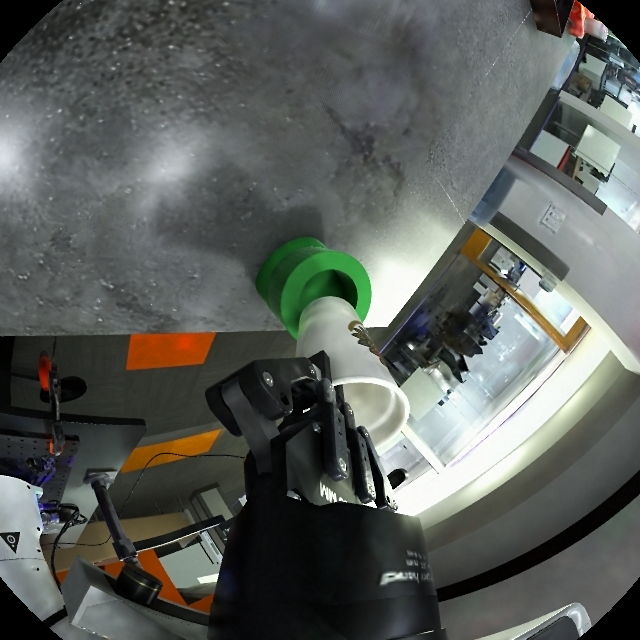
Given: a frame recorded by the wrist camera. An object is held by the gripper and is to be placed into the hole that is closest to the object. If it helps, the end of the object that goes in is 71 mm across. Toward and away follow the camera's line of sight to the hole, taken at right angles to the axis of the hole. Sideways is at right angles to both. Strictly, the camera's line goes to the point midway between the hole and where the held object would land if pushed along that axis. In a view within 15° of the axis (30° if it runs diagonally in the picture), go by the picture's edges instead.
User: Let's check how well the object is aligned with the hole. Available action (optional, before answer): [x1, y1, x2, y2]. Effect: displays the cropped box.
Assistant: [240, 230, 470, 460]
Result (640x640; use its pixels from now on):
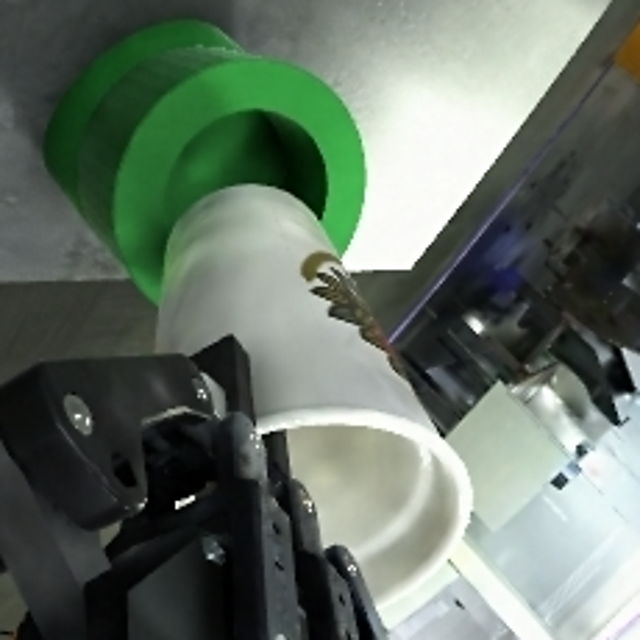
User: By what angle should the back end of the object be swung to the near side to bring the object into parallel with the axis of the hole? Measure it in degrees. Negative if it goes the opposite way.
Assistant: -9
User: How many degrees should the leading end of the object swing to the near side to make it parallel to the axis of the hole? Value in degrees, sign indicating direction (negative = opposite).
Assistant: 9
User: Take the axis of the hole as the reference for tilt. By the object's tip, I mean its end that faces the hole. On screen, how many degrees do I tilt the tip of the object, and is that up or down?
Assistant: 19°, down
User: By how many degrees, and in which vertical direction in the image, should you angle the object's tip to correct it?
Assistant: 19° down
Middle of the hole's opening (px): [249, 199]
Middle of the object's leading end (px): [245, 254]
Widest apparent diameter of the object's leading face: 158 px
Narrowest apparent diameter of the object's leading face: 135 px
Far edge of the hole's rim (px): [309, 242]
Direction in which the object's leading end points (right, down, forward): [-0.08, -0.50, 0.86]
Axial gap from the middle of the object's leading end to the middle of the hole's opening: 12.1 mm
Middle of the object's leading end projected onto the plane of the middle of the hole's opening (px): [233, 245]
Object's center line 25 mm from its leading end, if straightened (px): [273, 276]
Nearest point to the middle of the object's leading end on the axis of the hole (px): [262, 207]
